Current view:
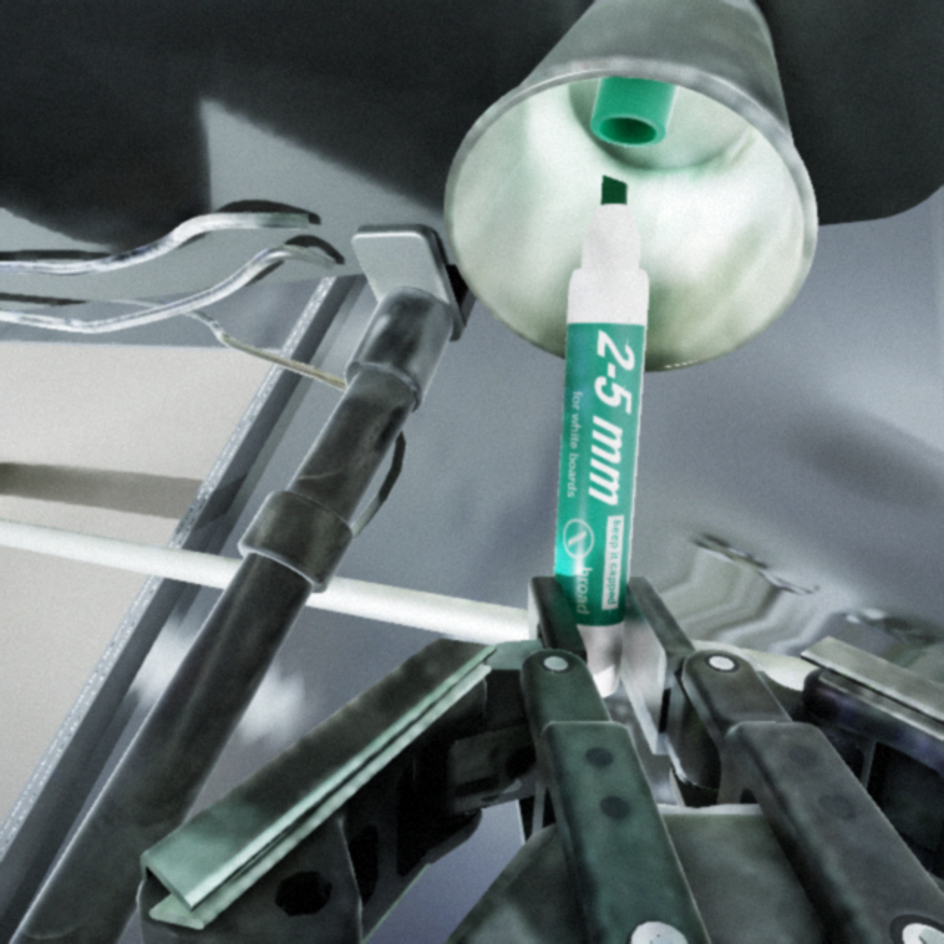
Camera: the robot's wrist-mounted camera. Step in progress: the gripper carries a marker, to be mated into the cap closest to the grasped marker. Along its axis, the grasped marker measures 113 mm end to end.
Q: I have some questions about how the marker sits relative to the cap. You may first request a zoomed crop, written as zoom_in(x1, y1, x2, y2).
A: zoom_in(430, 30, 750, 350)
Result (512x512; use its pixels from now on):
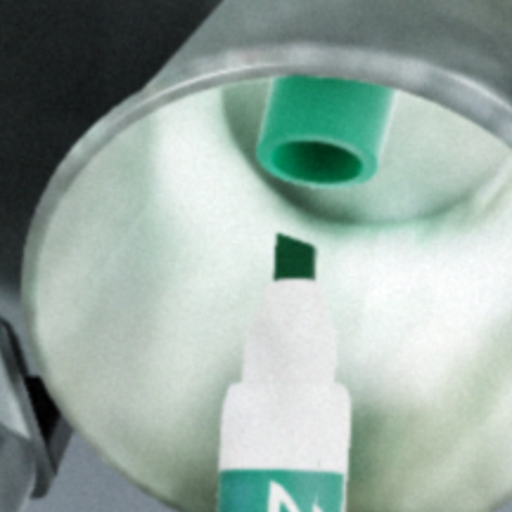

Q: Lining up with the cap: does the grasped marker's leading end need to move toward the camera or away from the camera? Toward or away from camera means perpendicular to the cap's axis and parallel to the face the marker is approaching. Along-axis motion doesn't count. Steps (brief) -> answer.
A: Leading end at (292, 232), cap at (316, 162)
Gap along the axis ≈ 11.4 mm
Pushed straight in, it lands at (311, 145)
Its miss has a component of 16.0 px toward the camera
Scale that way ≈ 3.43 px/mm
Offset = 16.0 / 3.43 = 4.7 mm
So: Away

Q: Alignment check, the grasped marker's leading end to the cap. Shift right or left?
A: Right

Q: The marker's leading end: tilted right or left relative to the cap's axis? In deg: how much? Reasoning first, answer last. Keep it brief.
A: Leading end at (292, 232)
30 mm back along its center line: (277, 466)
If it were straight, that would be at (243, 459)
The difference has a component of 35.2 px right
At about 7.58 px/mm, that's 35.2 / 7.58 = 4.6 mm
Its back end leans asin(4.6 / 30) = 9° that way, so its leading end points left
So: 9 degrees left

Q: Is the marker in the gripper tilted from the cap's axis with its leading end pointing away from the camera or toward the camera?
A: Toward
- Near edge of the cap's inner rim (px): (320, 141)
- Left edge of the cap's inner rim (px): (269, 155)
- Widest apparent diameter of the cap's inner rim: 93 px
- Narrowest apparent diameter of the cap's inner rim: 41 px
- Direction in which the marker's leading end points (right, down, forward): [0.03, -0.99, -0.15]
